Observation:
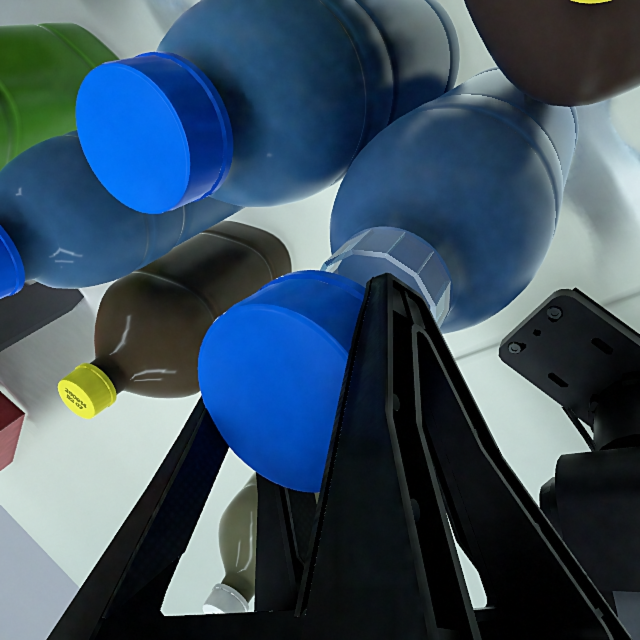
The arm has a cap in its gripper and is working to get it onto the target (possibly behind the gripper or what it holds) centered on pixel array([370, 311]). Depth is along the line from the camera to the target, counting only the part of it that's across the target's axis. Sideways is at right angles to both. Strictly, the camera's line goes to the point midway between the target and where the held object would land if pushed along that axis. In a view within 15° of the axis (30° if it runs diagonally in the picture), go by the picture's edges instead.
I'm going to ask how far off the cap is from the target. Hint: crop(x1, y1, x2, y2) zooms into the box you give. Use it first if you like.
crop(160, 100, 530, 470)
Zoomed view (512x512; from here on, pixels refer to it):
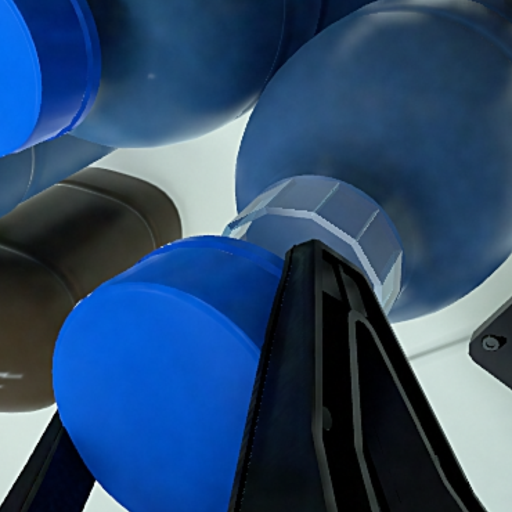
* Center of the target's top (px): (291, 293)
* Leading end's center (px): (226, 365)
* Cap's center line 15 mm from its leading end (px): (177, 408)
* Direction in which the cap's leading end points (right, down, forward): [0.48, -0.34, 0.81]
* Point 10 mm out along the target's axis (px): (271, 318)
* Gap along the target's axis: 29.7 mm
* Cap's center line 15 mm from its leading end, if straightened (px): (182, 421)
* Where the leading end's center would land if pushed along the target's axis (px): (292, 281)
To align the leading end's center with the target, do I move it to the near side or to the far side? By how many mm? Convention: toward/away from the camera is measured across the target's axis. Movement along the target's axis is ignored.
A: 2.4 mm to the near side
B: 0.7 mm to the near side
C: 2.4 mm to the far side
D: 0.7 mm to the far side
C
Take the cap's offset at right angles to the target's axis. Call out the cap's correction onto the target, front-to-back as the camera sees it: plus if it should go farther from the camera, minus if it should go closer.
+2.4 mm
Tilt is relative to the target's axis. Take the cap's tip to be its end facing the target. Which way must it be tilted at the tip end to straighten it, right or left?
left
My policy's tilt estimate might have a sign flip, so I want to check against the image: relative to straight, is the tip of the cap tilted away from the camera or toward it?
The tip is tilted away from the camera.
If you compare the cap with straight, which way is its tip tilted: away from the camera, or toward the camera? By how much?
Away from the camera, 6 degrees
